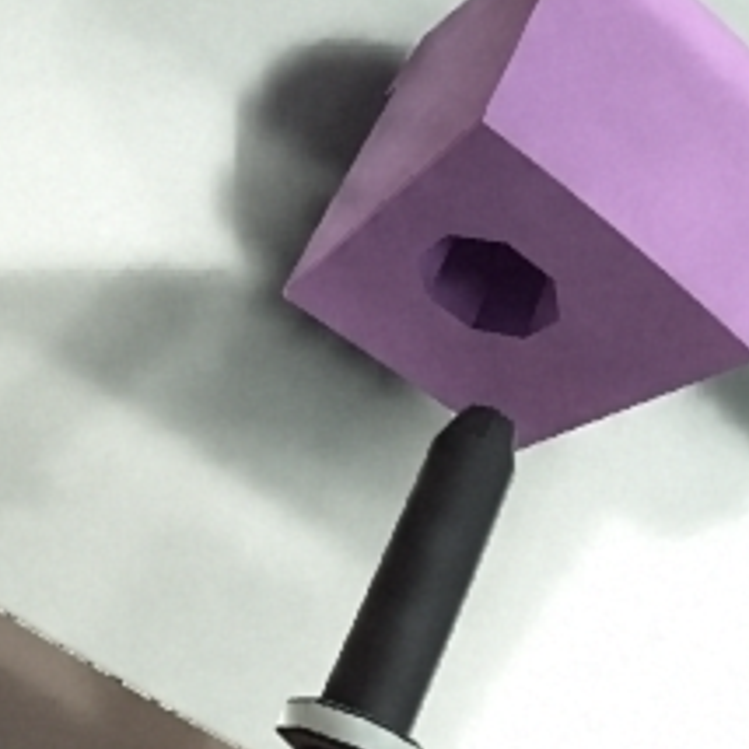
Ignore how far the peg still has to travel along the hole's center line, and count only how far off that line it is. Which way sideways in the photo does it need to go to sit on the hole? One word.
left
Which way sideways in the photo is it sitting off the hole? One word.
right
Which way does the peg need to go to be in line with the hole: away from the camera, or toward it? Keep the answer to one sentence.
It needs to go toward the camera.
